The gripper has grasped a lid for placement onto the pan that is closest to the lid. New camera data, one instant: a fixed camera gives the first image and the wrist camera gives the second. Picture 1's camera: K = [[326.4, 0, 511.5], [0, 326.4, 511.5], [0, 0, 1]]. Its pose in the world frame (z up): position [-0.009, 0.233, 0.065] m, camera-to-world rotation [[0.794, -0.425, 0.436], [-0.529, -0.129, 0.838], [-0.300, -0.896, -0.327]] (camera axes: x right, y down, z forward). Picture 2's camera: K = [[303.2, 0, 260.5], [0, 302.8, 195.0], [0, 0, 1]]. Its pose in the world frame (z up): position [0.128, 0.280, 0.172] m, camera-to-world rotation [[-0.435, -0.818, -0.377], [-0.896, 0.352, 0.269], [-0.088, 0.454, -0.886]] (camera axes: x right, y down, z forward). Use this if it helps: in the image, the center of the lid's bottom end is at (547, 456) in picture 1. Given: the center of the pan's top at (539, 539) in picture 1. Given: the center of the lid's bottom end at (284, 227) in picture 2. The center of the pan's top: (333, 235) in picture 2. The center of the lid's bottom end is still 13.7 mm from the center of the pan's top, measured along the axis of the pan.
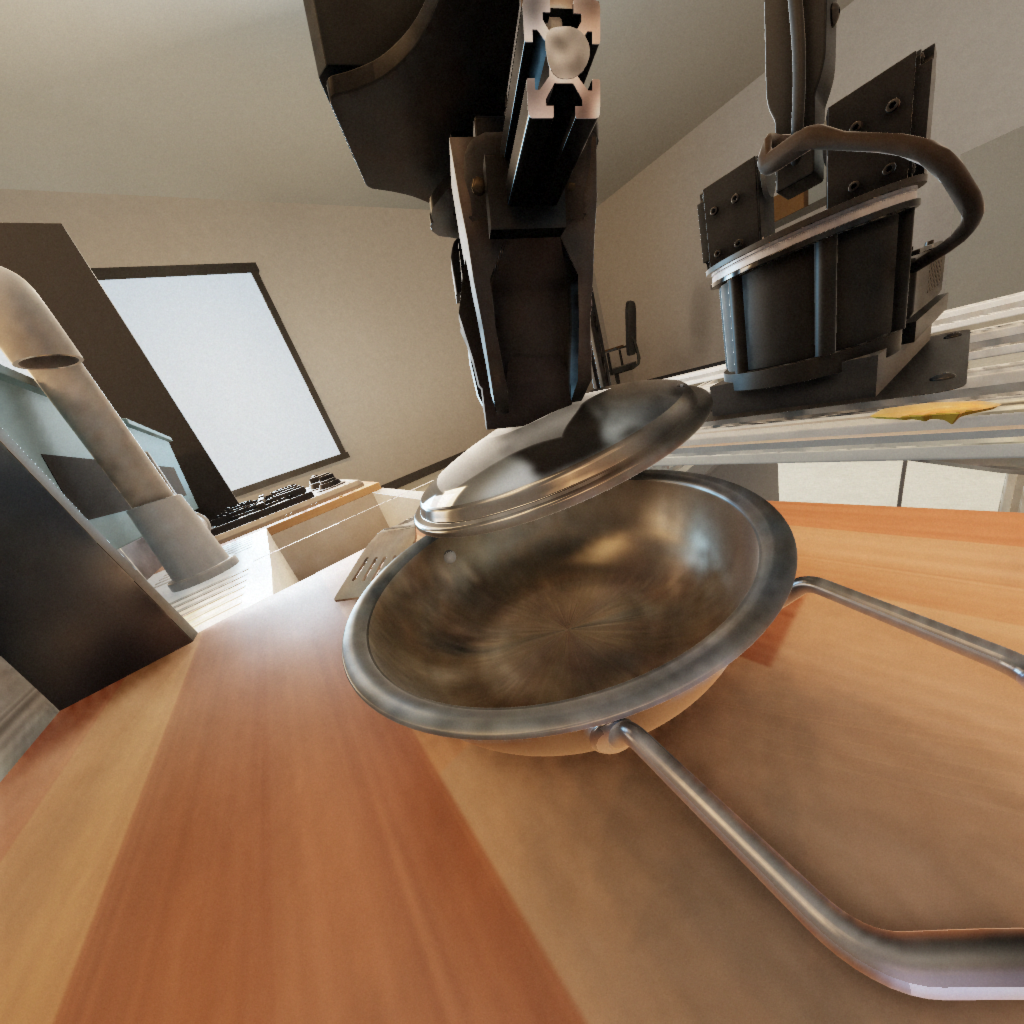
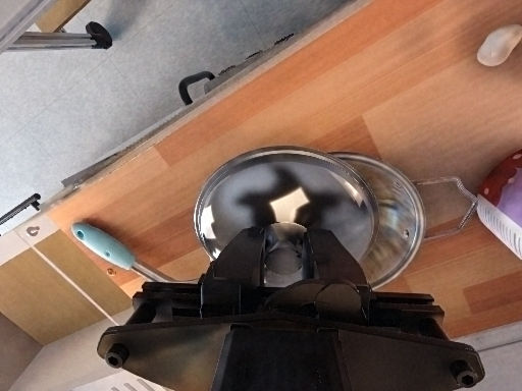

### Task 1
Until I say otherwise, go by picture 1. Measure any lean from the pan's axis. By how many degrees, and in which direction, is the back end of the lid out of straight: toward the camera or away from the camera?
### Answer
2°, toward the camera
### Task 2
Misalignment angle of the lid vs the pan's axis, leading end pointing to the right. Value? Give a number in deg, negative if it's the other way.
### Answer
7
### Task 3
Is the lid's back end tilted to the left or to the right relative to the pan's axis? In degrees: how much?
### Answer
Left, 7 degrees
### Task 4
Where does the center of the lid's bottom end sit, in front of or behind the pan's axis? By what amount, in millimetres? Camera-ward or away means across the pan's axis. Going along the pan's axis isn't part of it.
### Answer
Behind, 28.7 mm
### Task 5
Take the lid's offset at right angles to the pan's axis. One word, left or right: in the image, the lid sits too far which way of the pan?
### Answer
right
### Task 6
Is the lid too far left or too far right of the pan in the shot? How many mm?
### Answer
Right, 8.6 mm
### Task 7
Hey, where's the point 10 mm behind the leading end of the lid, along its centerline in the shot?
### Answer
(535, 426)
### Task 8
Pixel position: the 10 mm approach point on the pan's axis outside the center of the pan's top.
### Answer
(528, 503)
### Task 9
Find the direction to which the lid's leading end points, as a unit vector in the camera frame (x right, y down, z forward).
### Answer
[0.41, 0.84, 0.34]
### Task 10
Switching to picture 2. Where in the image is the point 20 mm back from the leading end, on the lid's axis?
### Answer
(283, 256)
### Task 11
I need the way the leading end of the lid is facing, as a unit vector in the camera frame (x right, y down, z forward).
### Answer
[0.07, -0.56, 0.82]
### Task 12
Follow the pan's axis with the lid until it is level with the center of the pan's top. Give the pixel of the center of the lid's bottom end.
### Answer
(284, 213)
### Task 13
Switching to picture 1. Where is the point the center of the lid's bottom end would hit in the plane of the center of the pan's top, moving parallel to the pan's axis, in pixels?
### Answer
(558, 495)
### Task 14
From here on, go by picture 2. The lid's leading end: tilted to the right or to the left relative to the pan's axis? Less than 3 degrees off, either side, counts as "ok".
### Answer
ok
